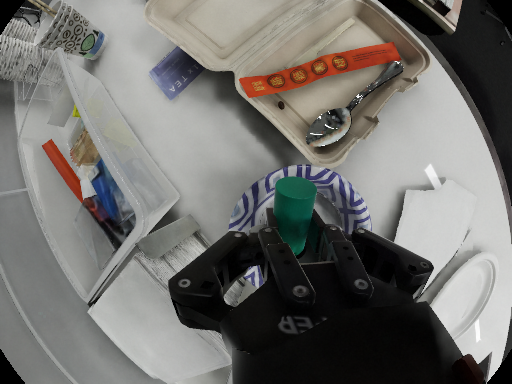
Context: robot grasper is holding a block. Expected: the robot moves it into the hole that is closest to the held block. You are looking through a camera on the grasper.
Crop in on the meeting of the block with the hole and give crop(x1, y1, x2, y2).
crop(190, 150, 340, 300)
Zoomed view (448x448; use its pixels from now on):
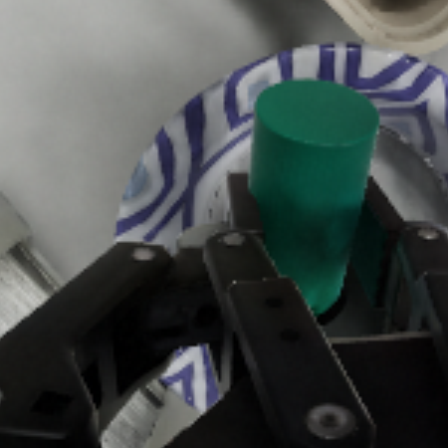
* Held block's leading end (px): (290,280)
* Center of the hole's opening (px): (293,298)
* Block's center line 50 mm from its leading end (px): (315,140)
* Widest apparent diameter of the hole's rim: 110 px
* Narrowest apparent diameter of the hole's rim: 69 px
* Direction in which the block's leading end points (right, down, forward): [-0.03, 0.84, 0.55]
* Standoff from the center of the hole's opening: 7.2 mm
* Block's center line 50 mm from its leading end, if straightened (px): (258,127)
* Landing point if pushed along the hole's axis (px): (293,298)
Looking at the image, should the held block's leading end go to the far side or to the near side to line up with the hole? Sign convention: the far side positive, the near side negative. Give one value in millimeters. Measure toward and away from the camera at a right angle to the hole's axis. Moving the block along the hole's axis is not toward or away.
0.4
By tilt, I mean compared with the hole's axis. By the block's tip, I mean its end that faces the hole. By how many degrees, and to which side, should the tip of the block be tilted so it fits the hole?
15° to the right
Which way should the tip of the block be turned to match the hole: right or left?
Right
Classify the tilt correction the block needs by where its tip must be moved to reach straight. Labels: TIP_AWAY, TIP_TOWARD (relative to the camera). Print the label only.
TIP_TOWARD
